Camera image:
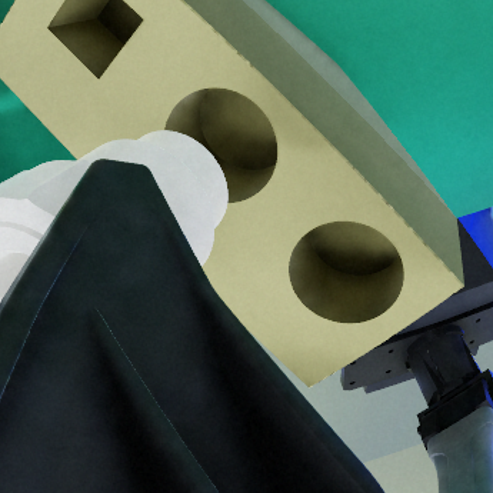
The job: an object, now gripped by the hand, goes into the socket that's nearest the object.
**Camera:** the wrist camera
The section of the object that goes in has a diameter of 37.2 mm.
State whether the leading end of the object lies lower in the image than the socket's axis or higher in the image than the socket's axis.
Higher
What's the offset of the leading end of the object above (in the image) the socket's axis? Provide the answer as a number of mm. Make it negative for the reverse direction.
2
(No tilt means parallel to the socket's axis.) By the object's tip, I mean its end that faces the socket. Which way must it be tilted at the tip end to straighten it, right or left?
left
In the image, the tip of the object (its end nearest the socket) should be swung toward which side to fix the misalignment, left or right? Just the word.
left
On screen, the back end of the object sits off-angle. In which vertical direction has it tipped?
Down
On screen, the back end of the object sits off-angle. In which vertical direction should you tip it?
Up
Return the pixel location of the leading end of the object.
(175, 184)
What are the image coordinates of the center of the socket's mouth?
(218, 147)
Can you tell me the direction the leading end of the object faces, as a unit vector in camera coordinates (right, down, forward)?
[0.45, -0.37, 0.81]
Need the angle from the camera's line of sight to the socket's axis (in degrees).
26°
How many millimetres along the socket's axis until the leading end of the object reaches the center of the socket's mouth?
39 mm
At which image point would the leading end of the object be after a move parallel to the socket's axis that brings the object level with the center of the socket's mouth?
(223, 142)
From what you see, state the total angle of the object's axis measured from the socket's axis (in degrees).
6°
